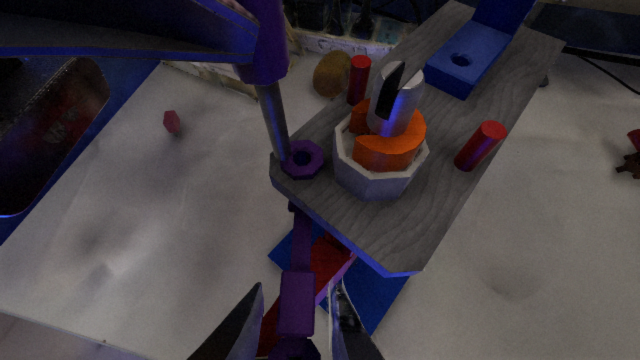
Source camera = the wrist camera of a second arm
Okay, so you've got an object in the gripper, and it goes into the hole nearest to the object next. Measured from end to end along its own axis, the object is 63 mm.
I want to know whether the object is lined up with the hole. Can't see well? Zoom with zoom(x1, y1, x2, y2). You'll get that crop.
zoom(230, 90, 330, 190)
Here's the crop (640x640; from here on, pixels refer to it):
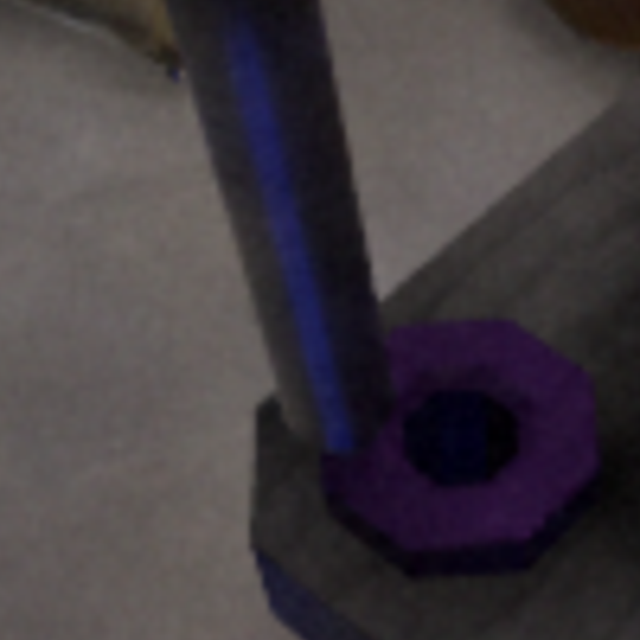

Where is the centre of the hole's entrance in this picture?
(459, 426)

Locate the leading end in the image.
(346, 433)

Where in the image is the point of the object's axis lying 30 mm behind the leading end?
(261, 77)

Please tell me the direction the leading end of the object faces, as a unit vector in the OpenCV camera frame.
[0.02, 0.50, 0.86]

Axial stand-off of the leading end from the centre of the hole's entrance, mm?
1.2 mm

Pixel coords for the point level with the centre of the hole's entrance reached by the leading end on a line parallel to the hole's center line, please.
(349, 444)

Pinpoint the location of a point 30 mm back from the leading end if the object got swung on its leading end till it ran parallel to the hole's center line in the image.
(274, 79)
